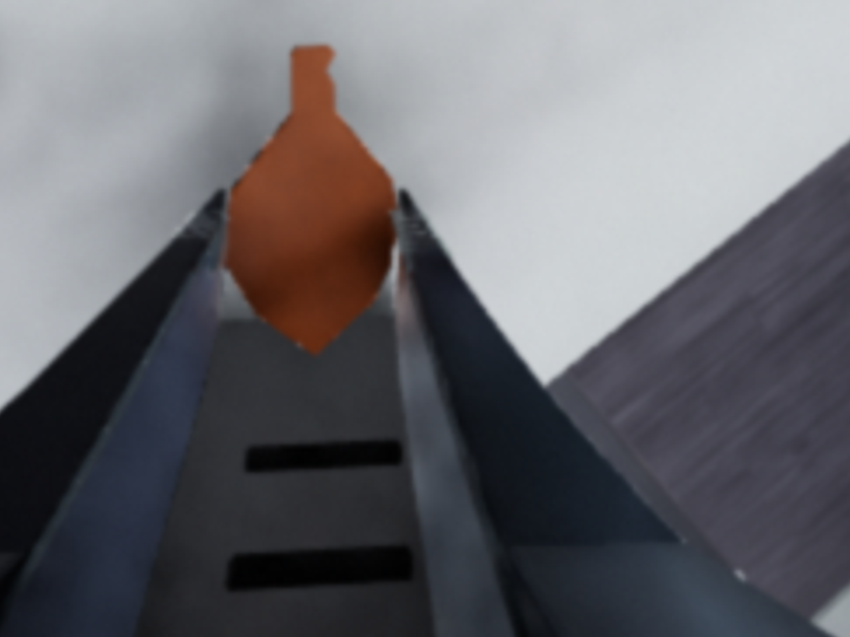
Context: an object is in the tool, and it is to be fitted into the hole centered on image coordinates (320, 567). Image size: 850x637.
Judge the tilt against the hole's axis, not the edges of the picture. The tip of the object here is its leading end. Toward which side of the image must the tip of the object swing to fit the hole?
Right
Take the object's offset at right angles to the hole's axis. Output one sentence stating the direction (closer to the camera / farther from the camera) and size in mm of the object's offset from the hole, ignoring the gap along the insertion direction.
The object is 16.5 mm farther from the camera.
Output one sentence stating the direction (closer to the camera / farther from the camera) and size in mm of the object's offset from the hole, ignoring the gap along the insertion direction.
The object is 16.5 mm farther from the camera.
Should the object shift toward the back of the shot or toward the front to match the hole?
Toward the front
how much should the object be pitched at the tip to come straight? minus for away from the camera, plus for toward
-14°
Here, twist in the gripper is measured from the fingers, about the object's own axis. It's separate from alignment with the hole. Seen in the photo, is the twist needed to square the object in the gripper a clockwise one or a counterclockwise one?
It's a clockwise twist.
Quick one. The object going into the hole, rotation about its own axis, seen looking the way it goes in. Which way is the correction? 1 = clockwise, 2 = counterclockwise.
1
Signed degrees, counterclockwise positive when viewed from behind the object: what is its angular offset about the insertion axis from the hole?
+6
